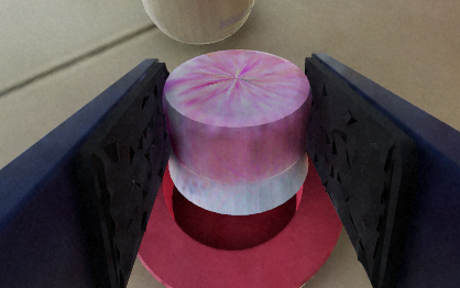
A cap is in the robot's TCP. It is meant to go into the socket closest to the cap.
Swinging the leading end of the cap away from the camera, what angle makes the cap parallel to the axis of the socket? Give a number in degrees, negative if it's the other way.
19
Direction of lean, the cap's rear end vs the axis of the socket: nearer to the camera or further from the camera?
further
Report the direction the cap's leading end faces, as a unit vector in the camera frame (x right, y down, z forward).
[0.02, 0.84, 0.54]
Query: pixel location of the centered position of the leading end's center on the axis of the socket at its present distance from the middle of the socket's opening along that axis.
(231, 161)
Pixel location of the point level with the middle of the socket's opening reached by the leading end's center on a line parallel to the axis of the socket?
(238, 168)
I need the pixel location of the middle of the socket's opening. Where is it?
(232, 174)
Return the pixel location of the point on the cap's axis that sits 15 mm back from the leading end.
(237, 112)
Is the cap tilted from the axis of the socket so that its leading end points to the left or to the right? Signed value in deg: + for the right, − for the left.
-2
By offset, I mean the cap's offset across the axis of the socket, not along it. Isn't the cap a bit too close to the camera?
No
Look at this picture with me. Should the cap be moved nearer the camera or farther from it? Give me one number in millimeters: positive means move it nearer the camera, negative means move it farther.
+1.8 mm
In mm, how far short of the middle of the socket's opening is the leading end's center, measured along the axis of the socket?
8.6 mm
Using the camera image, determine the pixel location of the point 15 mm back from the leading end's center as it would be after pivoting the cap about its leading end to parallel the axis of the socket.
(236, 127)
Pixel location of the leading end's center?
(238, 155)
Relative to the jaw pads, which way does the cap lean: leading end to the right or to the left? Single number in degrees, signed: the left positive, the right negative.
0
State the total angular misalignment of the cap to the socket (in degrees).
19
